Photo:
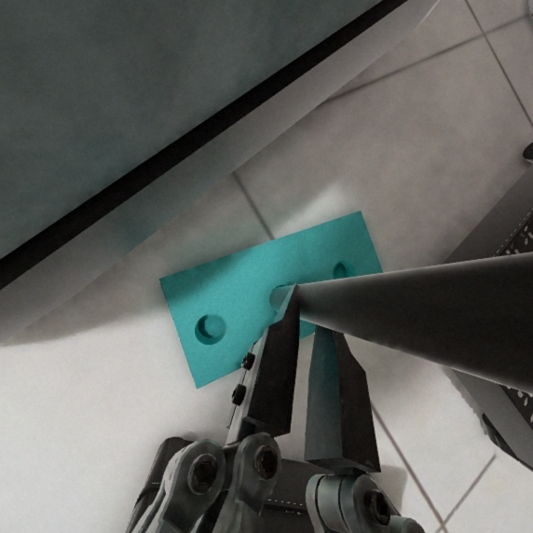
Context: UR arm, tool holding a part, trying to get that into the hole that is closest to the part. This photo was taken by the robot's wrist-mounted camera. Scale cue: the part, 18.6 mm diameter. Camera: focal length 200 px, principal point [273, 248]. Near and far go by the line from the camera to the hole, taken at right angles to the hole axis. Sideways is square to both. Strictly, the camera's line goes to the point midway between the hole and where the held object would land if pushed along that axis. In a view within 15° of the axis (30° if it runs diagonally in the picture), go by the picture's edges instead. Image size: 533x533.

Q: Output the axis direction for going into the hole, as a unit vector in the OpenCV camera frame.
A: [-0.21, 0.09, 0.97]

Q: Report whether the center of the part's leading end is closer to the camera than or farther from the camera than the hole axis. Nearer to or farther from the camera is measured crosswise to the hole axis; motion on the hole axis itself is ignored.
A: closer

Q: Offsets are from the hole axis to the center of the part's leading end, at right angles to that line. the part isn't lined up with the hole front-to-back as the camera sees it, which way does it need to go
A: back, away from the camera

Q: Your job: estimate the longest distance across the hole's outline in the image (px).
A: 29 px

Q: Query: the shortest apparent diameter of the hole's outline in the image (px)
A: 27 px

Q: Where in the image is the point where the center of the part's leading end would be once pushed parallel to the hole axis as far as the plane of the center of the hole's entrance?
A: [279, 298]

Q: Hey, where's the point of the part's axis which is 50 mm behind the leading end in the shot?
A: [305, 301]

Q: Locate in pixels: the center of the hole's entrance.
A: [283, 298]

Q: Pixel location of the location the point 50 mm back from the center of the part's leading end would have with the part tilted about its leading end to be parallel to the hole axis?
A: [304, 314]

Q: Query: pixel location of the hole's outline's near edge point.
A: [271, 291]

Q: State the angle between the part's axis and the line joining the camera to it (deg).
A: 15.3 degrees

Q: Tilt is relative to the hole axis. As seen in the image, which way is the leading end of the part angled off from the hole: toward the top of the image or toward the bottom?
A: bottom

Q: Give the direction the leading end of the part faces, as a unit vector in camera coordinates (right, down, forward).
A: [-0.23, 0.22, 0.95]

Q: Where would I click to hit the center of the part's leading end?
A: [281, 299]
